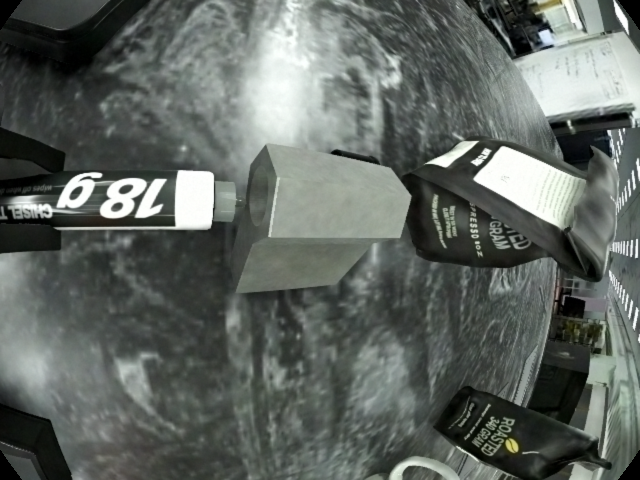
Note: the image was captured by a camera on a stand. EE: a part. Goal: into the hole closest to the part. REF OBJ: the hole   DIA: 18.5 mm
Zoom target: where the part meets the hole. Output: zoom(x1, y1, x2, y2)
zoom(50, 80, 360, 390)
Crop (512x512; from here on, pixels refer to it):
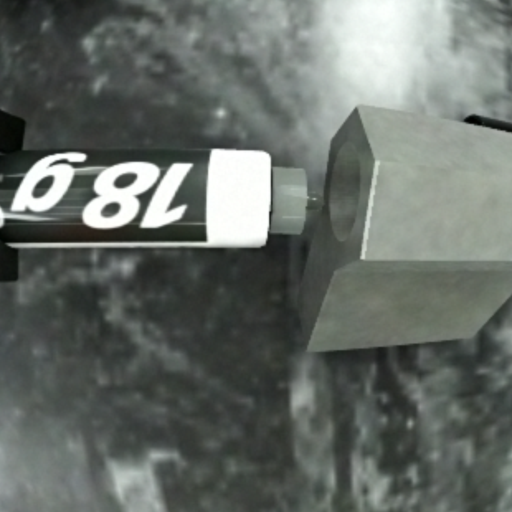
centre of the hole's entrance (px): (343, 191)
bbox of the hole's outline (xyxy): [329, 141, 360, 241]
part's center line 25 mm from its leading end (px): (192, 198)
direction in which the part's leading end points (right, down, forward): [0.88, 0.00, 0.47]
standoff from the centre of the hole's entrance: 2.6 mm
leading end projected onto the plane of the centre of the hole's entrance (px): (336, 202)
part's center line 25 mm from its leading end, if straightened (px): (192, 197)

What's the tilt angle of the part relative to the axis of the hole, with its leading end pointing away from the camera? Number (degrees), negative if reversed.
-3

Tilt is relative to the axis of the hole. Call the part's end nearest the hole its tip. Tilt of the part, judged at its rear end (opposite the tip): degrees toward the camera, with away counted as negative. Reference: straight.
-3°

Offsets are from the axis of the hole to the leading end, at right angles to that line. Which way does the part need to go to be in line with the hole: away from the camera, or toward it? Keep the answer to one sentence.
It needs to go toward the camera.

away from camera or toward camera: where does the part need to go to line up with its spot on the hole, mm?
toward camera, 3.5 mm

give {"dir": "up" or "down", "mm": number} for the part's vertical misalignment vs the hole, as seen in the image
{"dir": "down", "mm": 2.2}

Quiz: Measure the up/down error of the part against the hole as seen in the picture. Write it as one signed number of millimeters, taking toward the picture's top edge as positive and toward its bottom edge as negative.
-2.2 mm

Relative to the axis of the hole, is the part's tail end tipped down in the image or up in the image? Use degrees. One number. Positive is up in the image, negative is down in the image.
-1

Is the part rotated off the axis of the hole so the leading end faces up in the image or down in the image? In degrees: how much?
1 degree up
